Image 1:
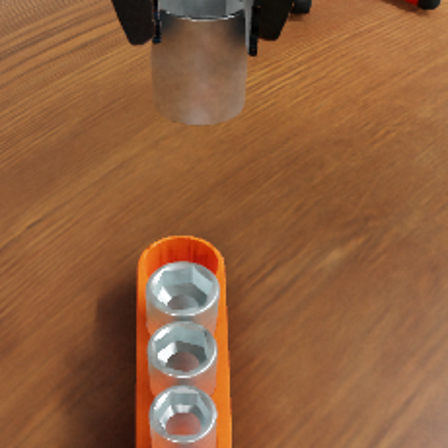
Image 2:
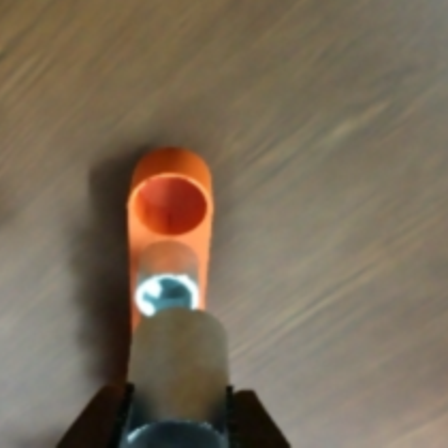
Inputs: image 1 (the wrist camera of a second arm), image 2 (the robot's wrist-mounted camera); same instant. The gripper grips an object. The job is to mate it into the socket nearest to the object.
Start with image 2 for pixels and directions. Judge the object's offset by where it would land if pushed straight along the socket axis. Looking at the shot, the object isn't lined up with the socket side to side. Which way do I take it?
Left
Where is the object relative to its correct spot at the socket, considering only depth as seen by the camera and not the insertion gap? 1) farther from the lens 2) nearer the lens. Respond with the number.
2
